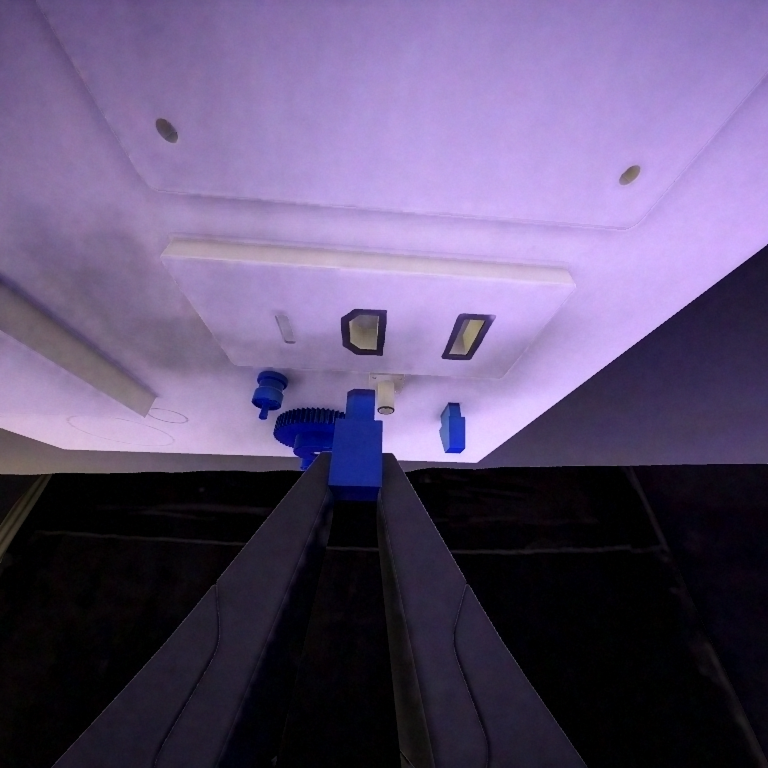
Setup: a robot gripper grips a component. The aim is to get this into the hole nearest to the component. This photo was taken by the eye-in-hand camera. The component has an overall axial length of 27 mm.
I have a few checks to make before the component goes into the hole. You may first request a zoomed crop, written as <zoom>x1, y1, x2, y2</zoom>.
<zoom>230, 300, 490, 560</zoom>
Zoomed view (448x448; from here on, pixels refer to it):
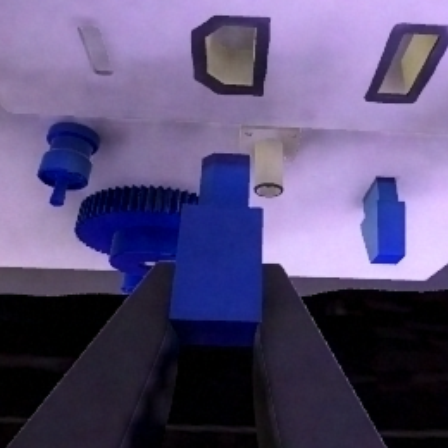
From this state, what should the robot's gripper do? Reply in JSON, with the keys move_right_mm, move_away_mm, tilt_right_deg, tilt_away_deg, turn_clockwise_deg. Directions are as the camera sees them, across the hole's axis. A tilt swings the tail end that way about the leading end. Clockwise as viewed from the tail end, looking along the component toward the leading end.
{"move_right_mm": -0.7, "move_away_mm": -2.0, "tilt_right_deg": 0, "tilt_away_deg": 0, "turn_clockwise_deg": 0}
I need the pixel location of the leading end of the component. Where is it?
[225, 176]
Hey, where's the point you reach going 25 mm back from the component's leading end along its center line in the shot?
[216, 323]
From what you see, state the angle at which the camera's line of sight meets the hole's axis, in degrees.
48 degrees
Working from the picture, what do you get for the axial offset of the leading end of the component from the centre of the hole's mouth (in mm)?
26 mm
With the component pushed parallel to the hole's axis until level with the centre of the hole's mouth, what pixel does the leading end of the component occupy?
[232, 65]
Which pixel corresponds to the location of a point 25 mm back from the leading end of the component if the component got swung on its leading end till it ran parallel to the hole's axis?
[215, 323]
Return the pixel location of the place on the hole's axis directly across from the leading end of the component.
[222, 171]
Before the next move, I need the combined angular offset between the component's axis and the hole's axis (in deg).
0 degrees
